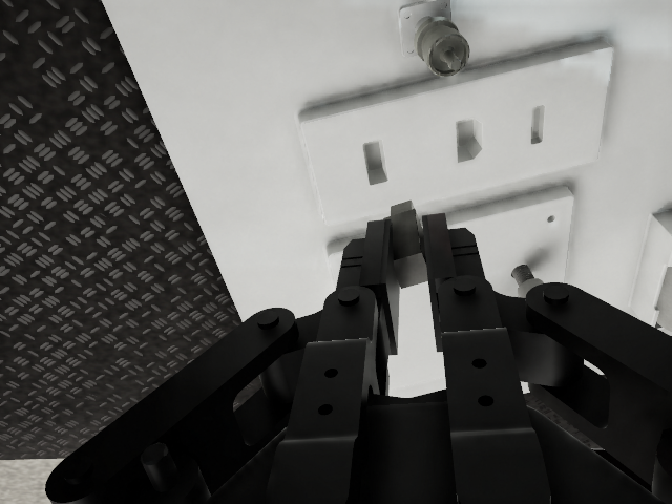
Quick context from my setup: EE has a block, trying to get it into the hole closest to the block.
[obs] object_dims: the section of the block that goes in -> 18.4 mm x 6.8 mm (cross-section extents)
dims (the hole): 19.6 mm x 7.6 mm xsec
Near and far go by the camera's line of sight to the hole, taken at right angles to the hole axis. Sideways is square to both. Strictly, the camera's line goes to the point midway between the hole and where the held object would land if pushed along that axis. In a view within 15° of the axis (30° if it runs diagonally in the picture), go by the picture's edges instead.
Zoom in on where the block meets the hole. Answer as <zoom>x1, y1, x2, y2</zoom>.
<zoom>270, 70, 530, 330</zoom>
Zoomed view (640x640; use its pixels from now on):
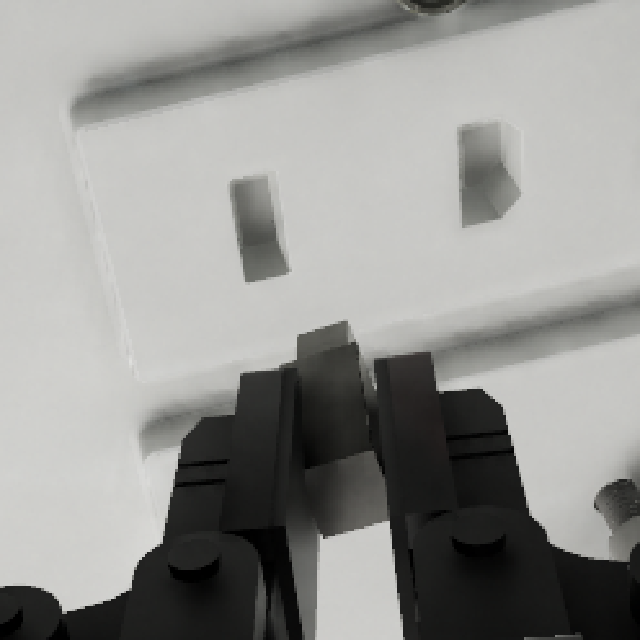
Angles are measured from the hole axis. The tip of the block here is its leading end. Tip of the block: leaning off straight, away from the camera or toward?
Away
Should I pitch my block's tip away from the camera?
No.
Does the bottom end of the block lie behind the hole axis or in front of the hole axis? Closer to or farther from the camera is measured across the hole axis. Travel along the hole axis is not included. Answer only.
in front
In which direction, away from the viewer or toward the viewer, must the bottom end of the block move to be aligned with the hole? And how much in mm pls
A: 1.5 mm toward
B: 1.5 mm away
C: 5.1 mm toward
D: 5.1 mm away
D
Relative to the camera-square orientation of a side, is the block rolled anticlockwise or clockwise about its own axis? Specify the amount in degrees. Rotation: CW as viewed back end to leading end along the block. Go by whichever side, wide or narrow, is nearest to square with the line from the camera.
anticlockwise, 18.1 degrees
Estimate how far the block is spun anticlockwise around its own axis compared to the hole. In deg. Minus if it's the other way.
12.2
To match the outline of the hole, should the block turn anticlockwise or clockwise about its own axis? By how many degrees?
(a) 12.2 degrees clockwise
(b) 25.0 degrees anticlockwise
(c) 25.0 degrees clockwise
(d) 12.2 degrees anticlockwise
a
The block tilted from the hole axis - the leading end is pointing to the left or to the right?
right
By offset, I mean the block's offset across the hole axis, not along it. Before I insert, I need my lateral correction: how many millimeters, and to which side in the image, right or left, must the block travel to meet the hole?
2.9 mm, left
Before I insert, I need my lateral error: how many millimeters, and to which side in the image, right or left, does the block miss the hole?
2.9 mm, right
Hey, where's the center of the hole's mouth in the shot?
[260, 228]
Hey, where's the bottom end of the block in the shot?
[345, 387]
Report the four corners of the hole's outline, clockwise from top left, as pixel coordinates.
[228, 181], [276, 170], [291, 273], [245, 284]
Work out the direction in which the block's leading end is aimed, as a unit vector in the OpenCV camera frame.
[0.10, -0.52, 0.85]
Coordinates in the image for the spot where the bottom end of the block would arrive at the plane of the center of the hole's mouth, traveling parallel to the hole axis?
[268, 196]
